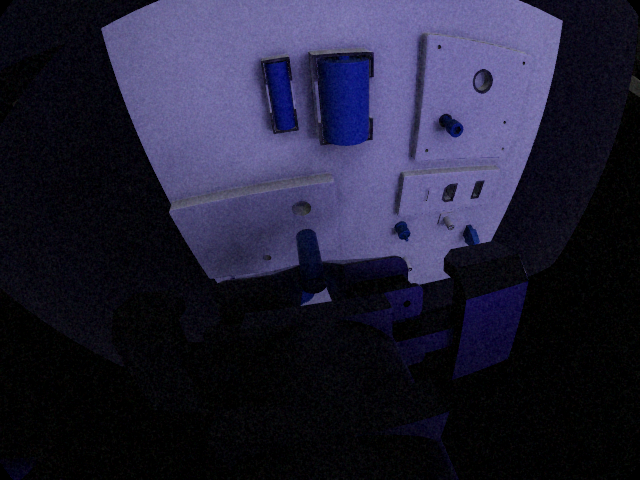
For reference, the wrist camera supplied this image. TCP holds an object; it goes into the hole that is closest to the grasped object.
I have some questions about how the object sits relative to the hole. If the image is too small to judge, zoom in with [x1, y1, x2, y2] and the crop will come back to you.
[240, 180, 370, 310]
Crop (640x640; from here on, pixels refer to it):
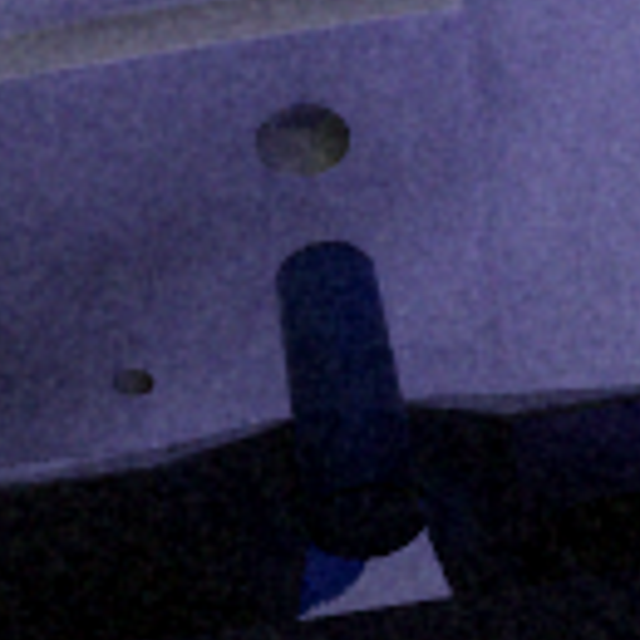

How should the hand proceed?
Swing the object's back end 5° further from the camera, pivoting on its leading end. Shift the object 0.1 cm to the left and 0.2 cm further from the camera. Then guide it straight in.

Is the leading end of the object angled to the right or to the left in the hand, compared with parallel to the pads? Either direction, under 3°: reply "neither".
neither
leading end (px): [325, 278]
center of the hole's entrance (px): [302, 142]
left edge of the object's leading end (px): [275, 286]
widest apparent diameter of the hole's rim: 95 px
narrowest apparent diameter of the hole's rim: 71 px
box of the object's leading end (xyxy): [274, 239, 376, 316]
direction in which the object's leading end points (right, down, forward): [-0.14, -0.66, 0.73]
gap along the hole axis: 3.6 cm
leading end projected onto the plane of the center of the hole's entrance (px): [305, 131]
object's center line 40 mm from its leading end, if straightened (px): [355, 486]
